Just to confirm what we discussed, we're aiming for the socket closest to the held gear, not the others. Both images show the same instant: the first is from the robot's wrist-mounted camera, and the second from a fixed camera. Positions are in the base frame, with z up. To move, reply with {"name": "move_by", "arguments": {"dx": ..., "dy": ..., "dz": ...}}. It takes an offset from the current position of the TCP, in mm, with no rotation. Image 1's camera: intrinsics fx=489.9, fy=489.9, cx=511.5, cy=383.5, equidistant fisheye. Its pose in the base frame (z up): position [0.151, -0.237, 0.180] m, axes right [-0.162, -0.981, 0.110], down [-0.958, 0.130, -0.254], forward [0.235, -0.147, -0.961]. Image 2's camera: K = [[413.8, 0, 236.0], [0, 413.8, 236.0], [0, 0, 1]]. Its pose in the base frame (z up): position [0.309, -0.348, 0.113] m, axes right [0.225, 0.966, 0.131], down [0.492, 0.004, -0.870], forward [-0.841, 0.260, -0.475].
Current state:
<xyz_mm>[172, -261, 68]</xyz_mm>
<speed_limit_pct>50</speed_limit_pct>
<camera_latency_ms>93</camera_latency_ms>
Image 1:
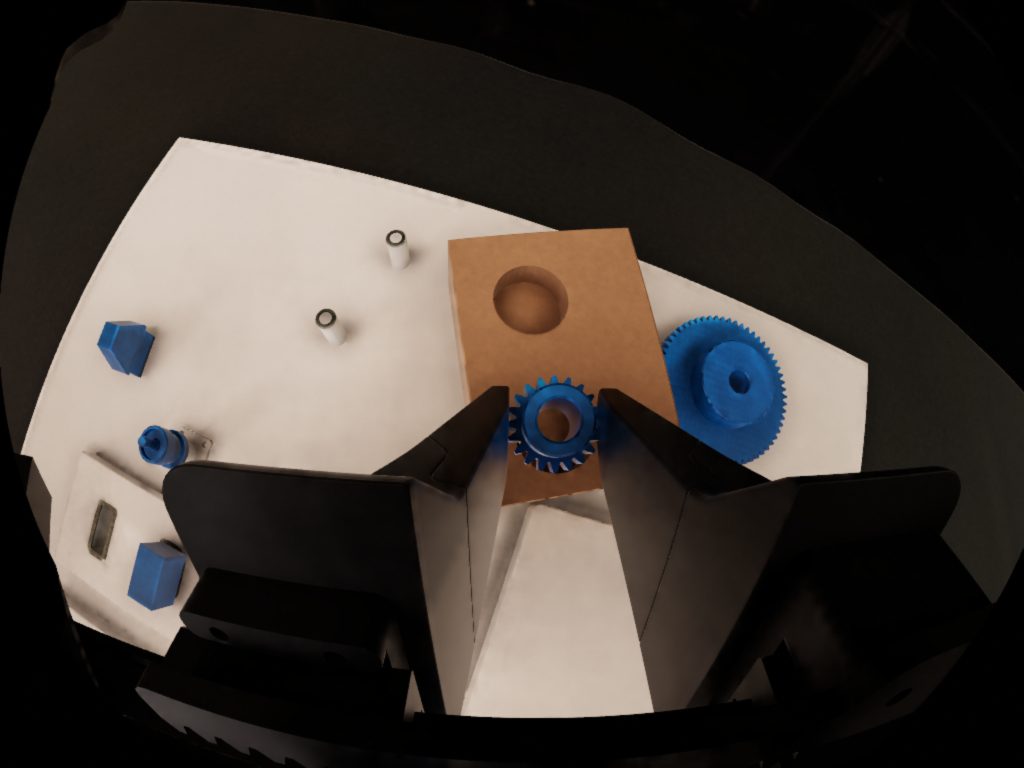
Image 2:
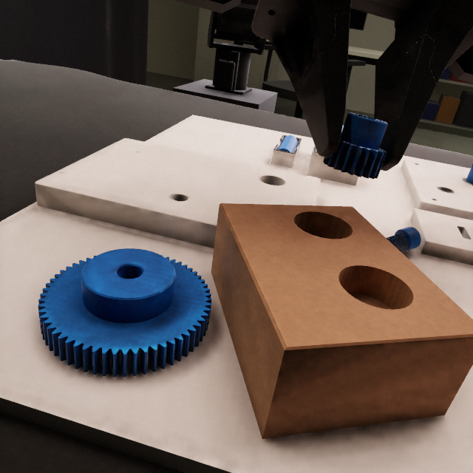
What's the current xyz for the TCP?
[172, -261, 68]
